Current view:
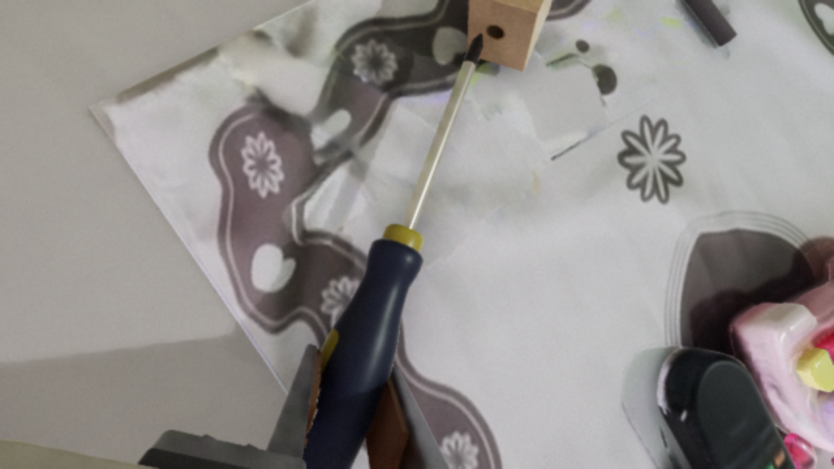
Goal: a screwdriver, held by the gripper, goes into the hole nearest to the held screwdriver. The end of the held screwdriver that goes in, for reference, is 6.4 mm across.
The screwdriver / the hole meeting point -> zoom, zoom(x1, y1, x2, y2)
zoom(410, 0, 550, 140)
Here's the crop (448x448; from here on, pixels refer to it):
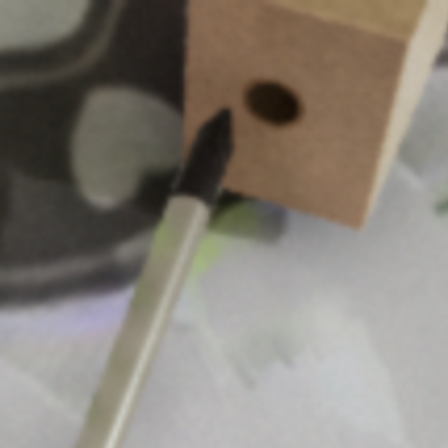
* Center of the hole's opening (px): (273, 103)
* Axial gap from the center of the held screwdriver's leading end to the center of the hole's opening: 6.4 mm
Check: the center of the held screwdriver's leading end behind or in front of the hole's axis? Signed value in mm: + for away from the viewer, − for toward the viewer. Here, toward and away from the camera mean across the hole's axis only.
-2.6
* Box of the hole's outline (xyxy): [247, 83, 299, 123]
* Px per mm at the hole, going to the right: 6.8
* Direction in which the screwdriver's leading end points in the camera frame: [0.35, -0.92, 0.19]
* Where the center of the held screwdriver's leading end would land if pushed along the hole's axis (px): (242, 75)
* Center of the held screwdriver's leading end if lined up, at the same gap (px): (257, 139)
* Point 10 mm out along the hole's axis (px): (248, 159)
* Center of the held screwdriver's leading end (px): (226, 111)
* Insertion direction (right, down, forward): [0.40, -0.90, 0.17]
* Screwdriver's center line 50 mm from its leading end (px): (111, 412)
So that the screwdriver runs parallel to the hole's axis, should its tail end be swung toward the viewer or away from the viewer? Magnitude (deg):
Away, 1 deg
